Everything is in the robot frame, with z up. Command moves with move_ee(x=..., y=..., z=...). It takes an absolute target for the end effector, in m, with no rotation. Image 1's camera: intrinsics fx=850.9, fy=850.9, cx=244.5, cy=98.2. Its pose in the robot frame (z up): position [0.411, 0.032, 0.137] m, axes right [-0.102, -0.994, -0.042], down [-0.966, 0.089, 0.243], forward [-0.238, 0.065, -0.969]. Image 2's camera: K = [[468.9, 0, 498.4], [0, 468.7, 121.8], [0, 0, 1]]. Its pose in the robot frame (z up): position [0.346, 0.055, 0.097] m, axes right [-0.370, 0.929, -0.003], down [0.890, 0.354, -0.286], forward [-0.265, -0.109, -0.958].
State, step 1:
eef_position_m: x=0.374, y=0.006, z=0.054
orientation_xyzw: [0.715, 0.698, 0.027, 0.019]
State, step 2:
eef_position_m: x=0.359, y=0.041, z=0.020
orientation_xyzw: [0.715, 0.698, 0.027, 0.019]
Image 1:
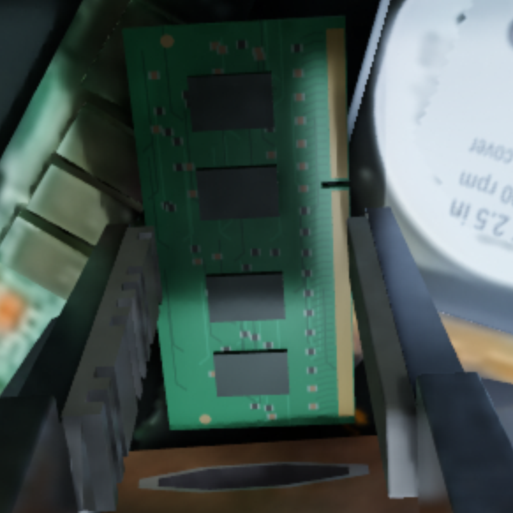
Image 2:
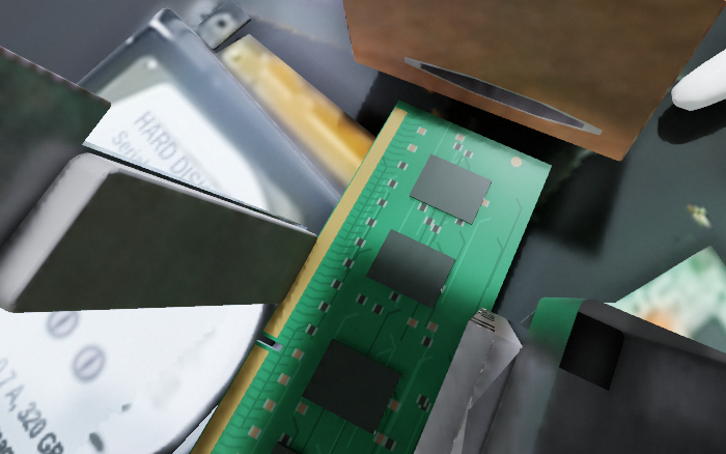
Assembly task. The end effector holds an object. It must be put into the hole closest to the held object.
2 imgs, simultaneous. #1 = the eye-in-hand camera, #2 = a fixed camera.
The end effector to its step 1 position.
move_ee(x=0.374, y=0.006, z=0.054)
